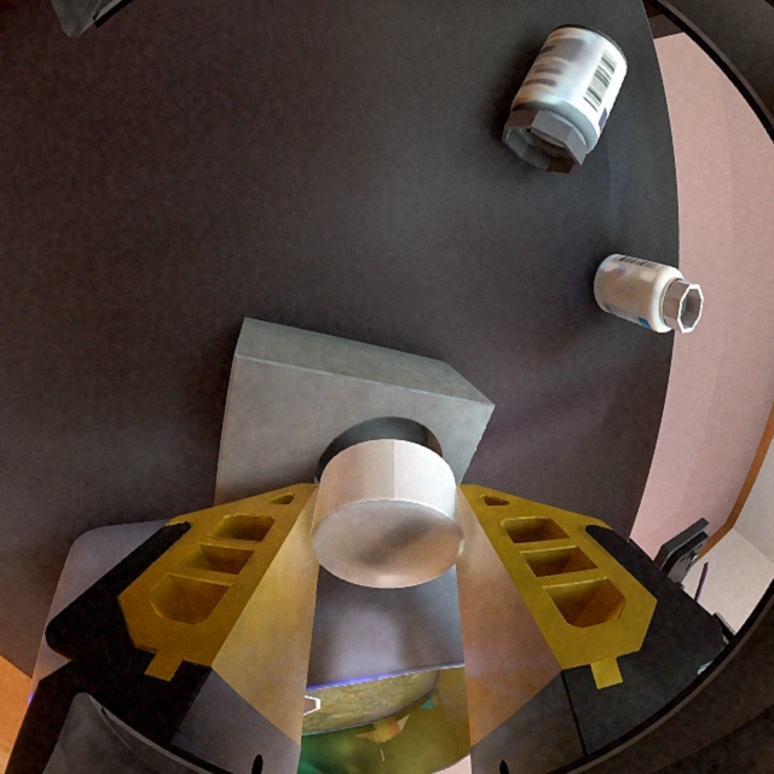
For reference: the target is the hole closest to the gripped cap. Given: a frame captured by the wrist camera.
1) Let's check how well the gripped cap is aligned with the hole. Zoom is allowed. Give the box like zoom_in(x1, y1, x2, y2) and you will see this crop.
zoom_in(230, 360, 450, 580)
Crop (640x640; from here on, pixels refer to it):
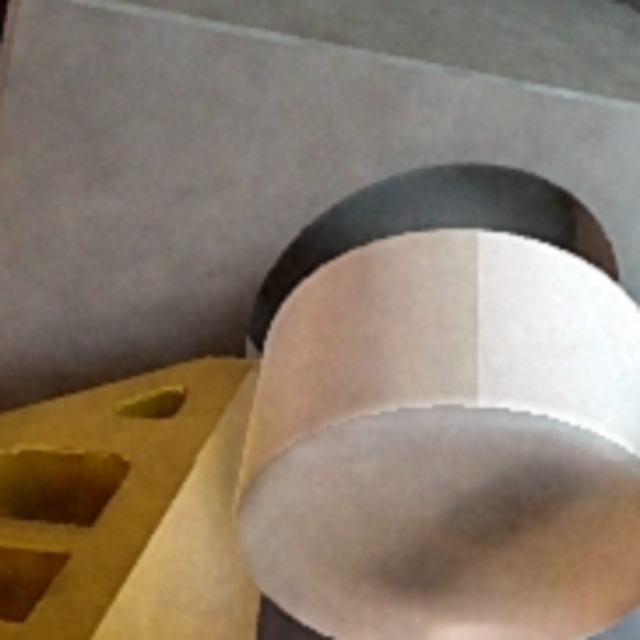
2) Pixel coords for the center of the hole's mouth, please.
(440,334)
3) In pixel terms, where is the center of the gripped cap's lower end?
(459,377)
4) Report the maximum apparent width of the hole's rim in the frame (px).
385 px
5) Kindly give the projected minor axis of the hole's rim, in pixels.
296 px
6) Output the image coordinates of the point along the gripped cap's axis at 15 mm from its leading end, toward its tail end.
(457,511)
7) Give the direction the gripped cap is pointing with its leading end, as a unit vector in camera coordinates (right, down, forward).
[0.01, -0.51, 0.86]
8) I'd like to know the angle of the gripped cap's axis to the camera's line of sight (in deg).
46°
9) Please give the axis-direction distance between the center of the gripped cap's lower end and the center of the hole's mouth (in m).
0.0072 m
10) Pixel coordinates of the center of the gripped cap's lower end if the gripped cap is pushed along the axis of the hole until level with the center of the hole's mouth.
(438,330)
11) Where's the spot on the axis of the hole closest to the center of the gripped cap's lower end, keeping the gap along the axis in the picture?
(461,381)
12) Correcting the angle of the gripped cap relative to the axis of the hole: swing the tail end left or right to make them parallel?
right
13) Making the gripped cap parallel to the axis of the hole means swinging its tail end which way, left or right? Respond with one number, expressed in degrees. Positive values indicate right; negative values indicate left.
+18
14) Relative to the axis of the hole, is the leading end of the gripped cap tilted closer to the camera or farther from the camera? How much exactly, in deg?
closer, 1°
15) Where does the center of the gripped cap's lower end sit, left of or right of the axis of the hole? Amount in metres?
0.0000 m
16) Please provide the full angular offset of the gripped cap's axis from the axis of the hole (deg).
18°
